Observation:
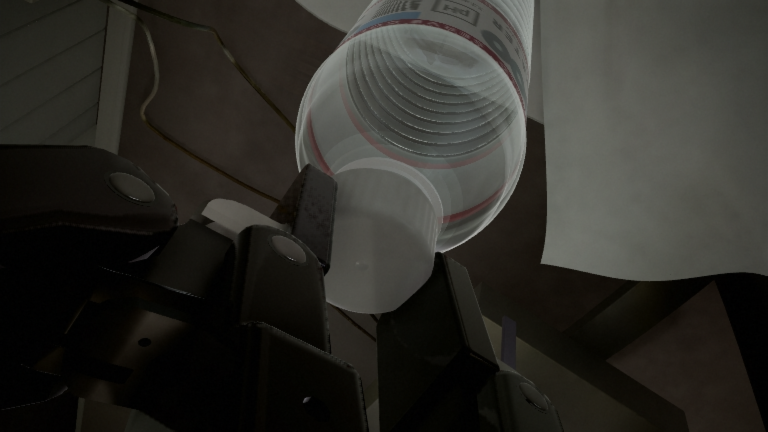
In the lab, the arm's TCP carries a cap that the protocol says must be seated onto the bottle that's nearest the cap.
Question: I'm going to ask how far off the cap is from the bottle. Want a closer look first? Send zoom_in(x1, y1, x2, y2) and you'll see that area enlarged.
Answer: zoom_in(210, 40, 530, 360)
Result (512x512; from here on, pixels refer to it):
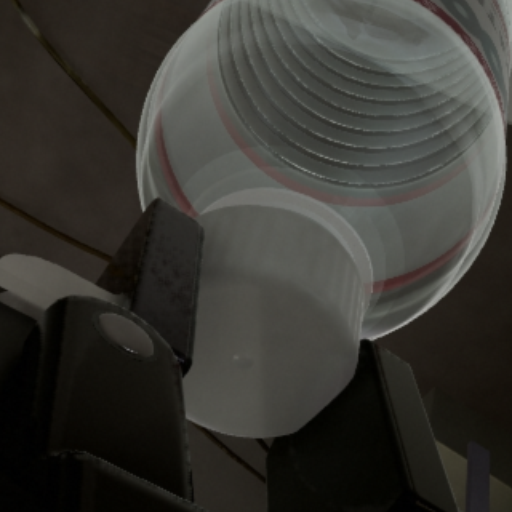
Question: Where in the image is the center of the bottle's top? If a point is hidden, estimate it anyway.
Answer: [275, 277]
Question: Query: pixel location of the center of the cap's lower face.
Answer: [258, 296]
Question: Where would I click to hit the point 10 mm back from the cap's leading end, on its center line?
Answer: [246, 345]
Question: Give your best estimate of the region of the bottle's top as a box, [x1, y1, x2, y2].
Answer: [181, 191, 371, 355]
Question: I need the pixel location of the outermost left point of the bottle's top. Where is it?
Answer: [184, 241]
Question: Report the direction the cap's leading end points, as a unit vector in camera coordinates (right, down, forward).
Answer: [0.12, -0.58, 0.80]
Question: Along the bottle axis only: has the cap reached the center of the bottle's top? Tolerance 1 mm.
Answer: No
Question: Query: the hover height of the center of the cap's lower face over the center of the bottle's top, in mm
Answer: 16.6
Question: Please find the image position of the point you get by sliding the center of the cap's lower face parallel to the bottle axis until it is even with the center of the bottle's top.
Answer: [284, 230]
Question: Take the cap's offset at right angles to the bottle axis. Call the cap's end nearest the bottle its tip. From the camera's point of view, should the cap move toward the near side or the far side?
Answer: Toward the far side.
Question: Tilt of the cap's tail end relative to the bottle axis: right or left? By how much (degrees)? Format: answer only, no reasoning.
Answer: 5° right
